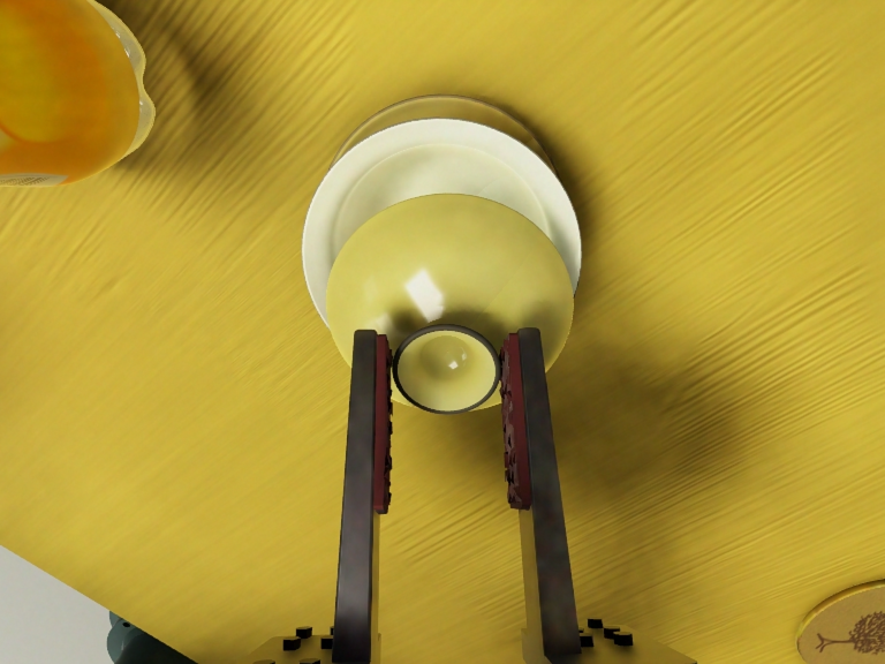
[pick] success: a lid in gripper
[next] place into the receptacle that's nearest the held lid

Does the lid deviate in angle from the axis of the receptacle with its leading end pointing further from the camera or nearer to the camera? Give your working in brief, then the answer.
Leading end at (448, 314)
30 mm back along its center line: (446, 370)
If it were straight, that would be at (445, 364)
The difference has a component of 5.8 px further from the camera
At about 3.35 px/mm, that's 5.8 / 3.35 = 1.7 mm
Its tail end leans asin(1.7 / 30) = 3° that way, so its leading end points nearer to the camera
Answer: Nearer
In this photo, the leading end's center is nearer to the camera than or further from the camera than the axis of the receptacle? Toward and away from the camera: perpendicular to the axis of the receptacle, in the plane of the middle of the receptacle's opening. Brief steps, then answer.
Leading end at (448, 314), receptacle at (440, 267)
Gap along the axis ≈ 14.5 mm
Pushed straight in, it lands at (450, 295)
Its miss has a component of 26.5 px further from the camera
Scale that way ≈ 2.85 px/mm
Offset = 26.5 / 2.85 = 9.3 mm
Answer: Further
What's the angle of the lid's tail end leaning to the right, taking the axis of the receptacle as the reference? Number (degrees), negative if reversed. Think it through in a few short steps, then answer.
Leading end at (448, 314)
30 mm back along its center line: (446, 370)
If it were straight, that would be at (445, 364)
The difference has a component of 1.4 px to the right
At about 3.92 px/mm, that's 1.4 / 3.92 = 0.4 mm
Its tail end leans asin(0.4 / 30) = 1° that way, so its leading end points to the left
Answer: +1
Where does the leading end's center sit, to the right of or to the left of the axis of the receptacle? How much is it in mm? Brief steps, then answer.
Leading end at (448, 314), receptacle at (440, 267)
Gap along the axis ≈ 14.5 mm
Pushed straight in, it lands at (450, 295)
Its miss has a component of 12.0 px to the right
Scale that way ≈ 3.06 px/mm
Offset = 12.0 / 3.06 = 3.9 mm
Answer: Right, 3.9 mm
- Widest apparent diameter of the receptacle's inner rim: 270 px
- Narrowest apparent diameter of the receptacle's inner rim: 255 px
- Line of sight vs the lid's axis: 29 degrees
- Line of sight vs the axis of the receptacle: 20 degrees
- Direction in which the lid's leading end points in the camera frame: [0.03, -0.51, 0.86]
